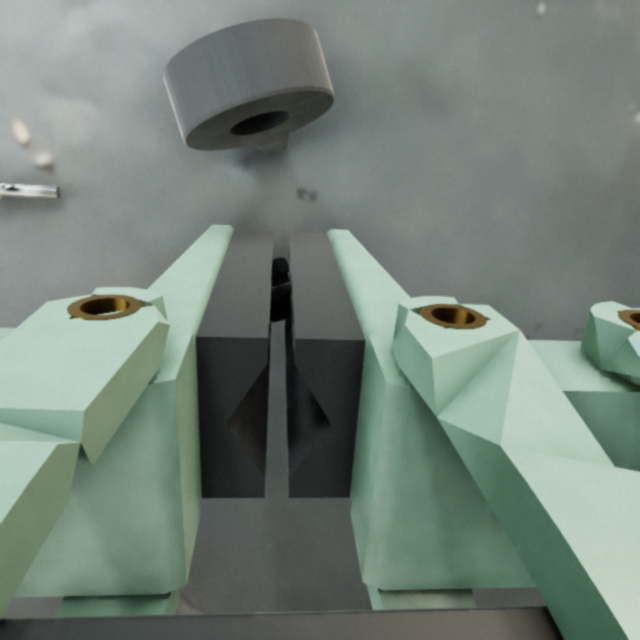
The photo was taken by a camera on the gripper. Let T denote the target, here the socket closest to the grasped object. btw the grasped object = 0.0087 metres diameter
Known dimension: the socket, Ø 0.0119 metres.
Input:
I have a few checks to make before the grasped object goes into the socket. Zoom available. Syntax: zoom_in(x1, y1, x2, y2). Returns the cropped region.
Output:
zoom_in(60, 90, 350, 380)
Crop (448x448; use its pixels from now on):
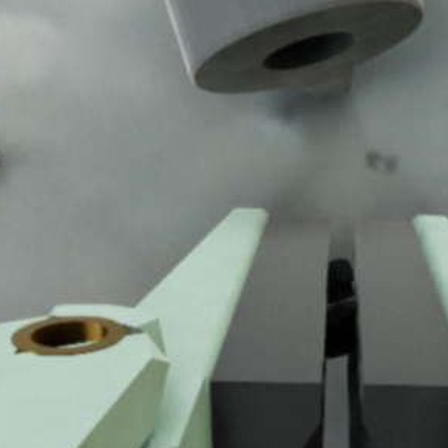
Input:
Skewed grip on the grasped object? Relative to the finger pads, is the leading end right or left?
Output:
Left
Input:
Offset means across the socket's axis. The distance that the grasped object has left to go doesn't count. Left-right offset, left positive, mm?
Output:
5.3 mm
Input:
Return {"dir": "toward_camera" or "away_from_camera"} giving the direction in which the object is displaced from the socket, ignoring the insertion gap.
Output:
{"dir": "toward_camera"}
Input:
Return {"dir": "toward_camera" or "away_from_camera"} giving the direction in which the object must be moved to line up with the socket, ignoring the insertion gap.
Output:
{"dir": "away_from_camera"}
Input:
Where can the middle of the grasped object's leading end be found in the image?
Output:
(328, 262)
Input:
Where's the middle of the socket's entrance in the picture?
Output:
(309, 51)
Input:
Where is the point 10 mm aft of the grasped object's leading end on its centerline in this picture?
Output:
(352, 339)
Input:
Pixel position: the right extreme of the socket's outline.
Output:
(356, 38)
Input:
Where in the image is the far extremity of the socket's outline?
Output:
(312, 64)
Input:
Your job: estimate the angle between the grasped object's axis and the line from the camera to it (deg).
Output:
87°
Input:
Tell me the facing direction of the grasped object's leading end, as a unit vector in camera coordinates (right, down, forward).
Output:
[-0.30, -0.95, -0.09]
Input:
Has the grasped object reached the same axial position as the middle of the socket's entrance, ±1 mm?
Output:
No
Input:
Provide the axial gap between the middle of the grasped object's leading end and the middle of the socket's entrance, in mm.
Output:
25.2 mm
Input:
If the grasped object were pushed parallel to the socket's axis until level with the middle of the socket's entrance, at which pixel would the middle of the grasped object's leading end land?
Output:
(266, 59)
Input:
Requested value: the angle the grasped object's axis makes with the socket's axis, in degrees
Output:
2°
